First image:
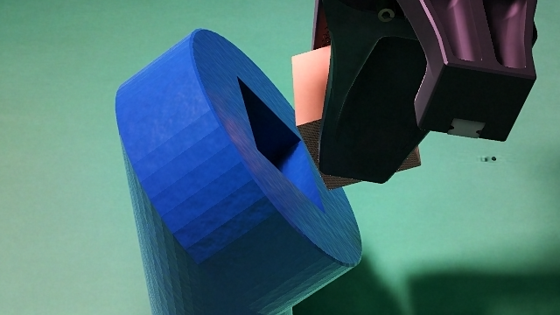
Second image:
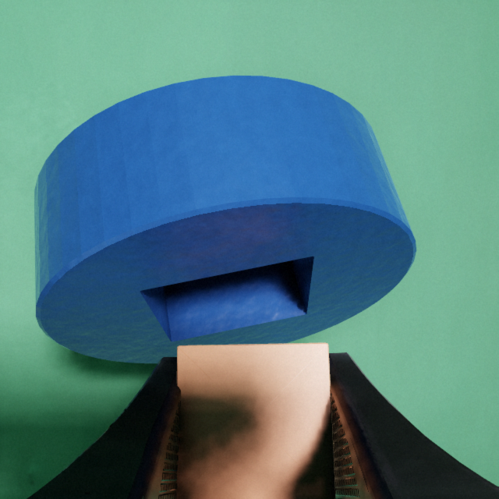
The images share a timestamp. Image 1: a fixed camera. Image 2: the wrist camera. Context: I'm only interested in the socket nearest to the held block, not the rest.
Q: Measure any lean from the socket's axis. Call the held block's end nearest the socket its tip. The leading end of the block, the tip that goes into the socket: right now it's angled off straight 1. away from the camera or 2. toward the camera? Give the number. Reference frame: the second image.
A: 2
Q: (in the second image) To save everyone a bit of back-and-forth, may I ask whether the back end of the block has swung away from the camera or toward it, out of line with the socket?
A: Away
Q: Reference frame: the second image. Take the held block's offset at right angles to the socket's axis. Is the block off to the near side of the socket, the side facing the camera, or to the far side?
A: far
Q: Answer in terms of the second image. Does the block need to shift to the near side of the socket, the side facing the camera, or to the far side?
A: near
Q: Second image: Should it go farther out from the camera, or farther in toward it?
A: Farther in toward the camera, 1.8 mm.
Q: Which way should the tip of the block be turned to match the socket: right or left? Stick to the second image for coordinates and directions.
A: Left
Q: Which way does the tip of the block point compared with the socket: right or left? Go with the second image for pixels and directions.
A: Right
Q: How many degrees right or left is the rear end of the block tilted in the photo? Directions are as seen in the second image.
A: 10° left.
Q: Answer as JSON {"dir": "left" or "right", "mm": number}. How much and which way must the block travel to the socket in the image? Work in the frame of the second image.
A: {"dir": "left", "mm": 2.7}
